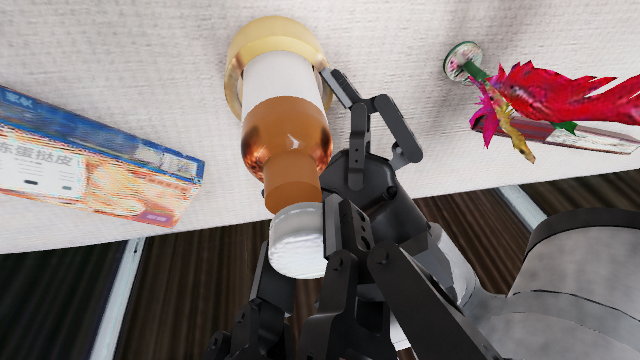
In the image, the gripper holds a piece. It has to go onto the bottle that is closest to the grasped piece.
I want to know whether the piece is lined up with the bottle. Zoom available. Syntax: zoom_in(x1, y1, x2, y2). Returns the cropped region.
zoom_in(210, 130, 350, 270)
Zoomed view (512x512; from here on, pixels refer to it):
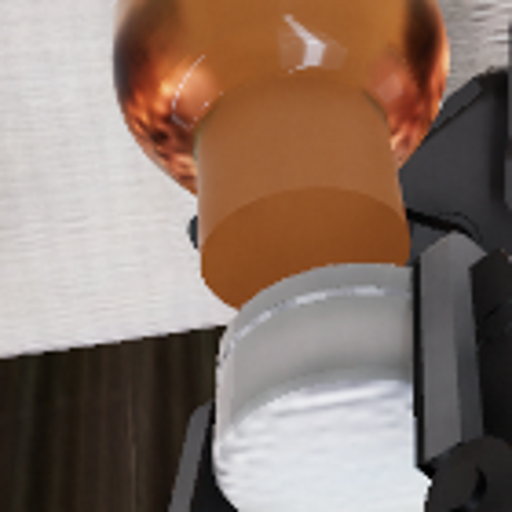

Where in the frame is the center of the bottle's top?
(307,258)

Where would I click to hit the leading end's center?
(358,358)

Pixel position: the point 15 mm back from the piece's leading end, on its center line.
(362,444)

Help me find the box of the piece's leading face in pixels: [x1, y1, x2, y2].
[218, 261, 494, 439]

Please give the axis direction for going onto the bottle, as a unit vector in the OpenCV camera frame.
[-0.17, -0.73, 0.66]

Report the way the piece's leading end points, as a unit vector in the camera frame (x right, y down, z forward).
[-0.07, -0.65, 0.75]

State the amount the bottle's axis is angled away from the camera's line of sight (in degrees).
52°

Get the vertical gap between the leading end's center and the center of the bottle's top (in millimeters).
20 mm

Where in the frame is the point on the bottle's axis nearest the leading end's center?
(321,364)

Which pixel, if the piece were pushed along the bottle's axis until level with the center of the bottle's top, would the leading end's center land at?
(340,253)

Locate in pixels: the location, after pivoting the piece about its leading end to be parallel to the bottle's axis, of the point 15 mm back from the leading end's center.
(373,450)

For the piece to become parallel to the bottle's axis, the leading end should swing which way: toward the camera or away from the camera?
toward

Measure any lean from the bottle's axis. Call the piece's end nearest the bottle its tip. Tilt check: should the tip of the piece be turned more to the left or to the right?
left

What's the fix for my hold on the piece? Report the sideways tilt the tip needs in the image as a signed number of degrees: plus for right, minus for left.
-6°
